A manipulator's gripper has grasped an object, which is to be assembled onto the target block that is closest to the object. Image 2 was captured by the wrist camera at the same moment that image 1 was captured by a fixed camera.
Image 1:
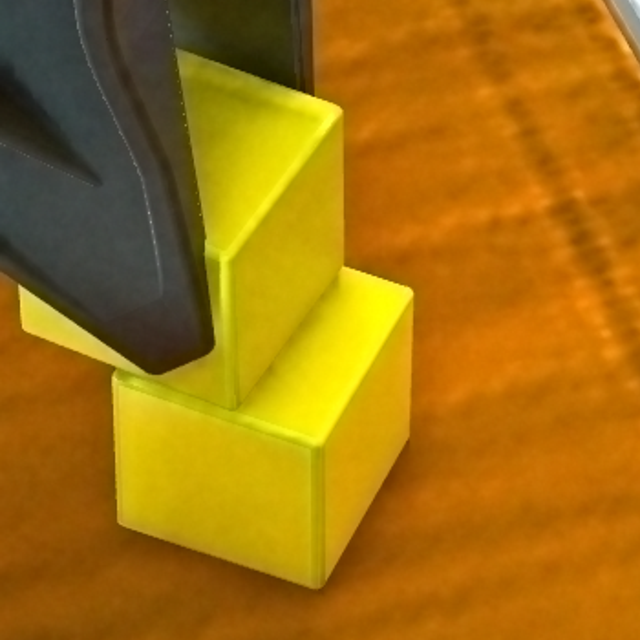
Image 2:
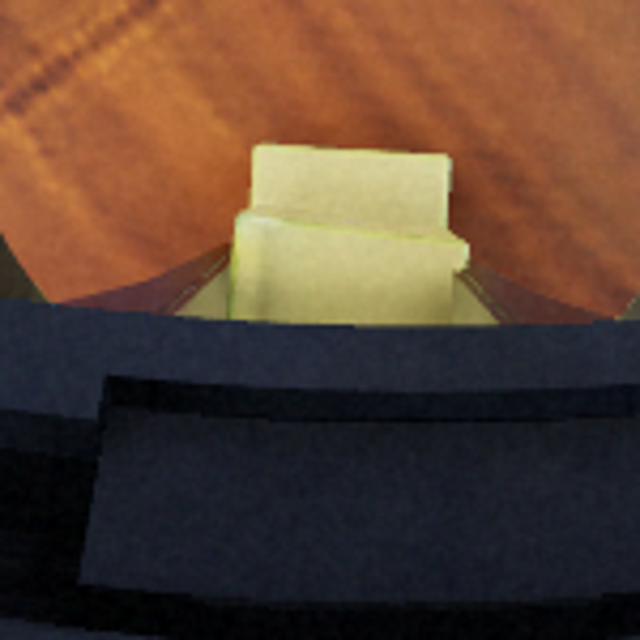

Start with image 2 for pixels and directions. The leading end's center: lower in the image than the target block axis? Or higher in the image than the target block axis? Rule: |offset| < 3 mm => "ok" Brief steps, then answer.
Leading end at (341, 315), target block at (346, 243)
Gap along the axis ≈ 1.0 mm
Pushed straight on, it lands at (341, 315)
Its miss has a component of 71.6 px toward the bottom of the picture
Scale that way ≈ 6.47 px/mm
Offset = 71.6 / 6.47 = 11.1 mm
So: lower

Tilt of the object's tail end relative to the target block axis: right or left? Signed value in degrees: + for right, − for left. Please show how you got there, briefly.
Leading end at (341, 315)
10 mm back along its center line: (340, 325)
If it were straight, that would be at (339, 324)
The difference has a component of 1.7 px right
At about 7.25 px/mm, that's 1.7 / 7.25 = 0.2 mm
Its tail end leans asin(0.2 / 10) = 1° that way, so its leading end points left
So: 1

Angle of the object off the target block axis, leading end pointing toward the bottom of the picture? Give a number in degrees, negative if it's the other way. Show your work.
Leading end at (341, 315)
10 mm back along its center line: (340, 325)
If it were straight, that would be at (339, 324)
The difference has a component of 0.2 px toward the bottom of the picture
At about 6.84 px/mm, that's 0.2 / 6.84 = 0.0 mm
Its tail end leans asin(0.0 / 10) = 0° that way
So: 0

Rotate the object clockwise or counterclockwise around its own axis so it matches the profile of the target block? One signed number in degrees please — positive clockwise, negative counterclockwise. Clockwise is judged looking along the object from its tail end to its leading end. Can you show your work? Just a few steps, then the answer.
Across its leading end, its midline runs from (243, 303) to (438, 325)
Matched to the target block, that would run from (243, 309) to (439, 319)
So it's rolled about 4° clockwise
So: -4

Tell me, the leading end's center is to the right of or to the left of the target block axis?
left

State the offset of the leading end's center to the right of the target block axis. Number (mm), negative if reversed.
-0.7
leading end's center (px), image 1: (185, 297)
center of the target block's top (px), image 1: (264, 330)
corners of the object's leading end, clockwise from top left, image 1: (133, 182), (347, 263), (238, 417), (18, 332)
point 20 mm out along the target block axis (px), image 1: (262, 221)
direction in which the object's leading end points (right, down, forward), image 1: [-0.09, 0.67, 0.74]
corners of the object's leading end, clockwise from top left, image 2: (255, 203), (449, 225), (427, 423), (232, 401)
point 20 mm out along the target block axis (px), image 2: (343, 253)
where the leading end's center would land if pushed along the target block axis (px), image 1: (185, 302)
